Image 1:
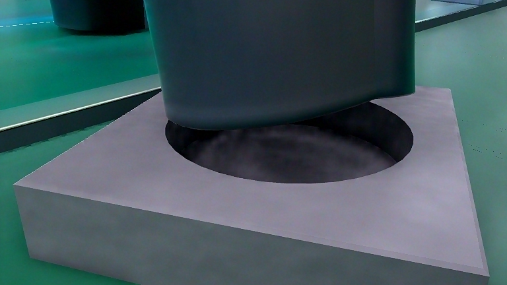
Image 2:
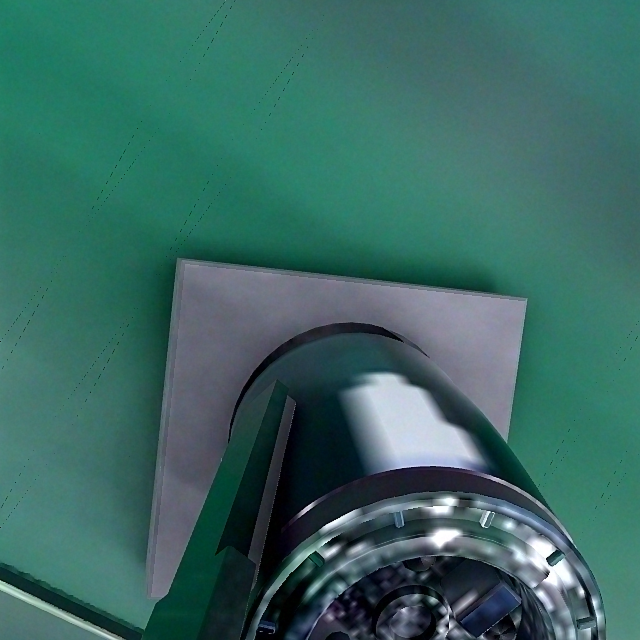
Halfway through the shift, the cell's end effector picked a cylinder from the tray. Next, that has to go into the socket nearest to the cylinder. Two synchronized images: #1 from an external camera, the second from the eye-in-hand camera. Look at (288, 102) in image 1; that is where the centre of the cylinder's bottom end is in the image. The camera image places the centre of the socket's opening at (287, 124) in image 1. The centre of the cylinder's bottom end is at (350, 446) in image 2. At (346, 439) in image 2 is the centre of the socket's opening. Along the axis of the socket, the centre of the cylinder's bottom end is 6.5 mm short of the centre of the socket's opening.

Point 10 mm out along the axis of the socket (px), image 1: (288, 91)
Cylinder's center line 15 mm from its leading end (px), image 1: (282, 49)
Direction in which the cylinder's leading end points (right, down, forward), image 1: [0.11, 0.96, 0.26]
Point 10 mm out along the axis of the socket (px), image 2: (356, 449)
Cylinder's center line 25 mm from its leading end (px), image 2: (364, 487)
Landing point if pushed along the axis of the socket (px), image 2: (344, 440)
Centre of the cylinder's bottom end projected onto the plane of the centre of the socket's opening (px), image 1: (287, 123)

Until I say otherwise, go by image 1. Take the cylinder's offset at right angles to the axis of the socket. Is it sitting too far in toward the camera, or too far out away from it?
Too far out away from it

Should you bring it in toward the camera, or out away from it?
In toward the camera

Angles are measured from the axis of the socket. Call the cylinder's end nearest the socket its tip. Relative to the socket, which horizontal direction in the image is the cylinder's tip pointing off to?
Right

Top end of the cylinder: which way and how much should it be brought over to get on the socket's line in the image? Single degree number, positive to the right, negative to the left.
8°

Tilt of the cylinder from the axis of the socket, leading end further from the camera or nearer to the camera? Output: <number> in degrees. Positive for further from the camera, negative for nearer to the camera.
-9

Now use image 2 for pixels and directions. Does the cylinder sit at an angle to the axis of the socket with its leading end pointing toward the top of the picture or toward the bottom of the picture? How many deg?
Up, 9°

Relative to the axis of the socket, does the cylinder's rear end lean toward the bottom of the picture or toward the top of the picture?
Down
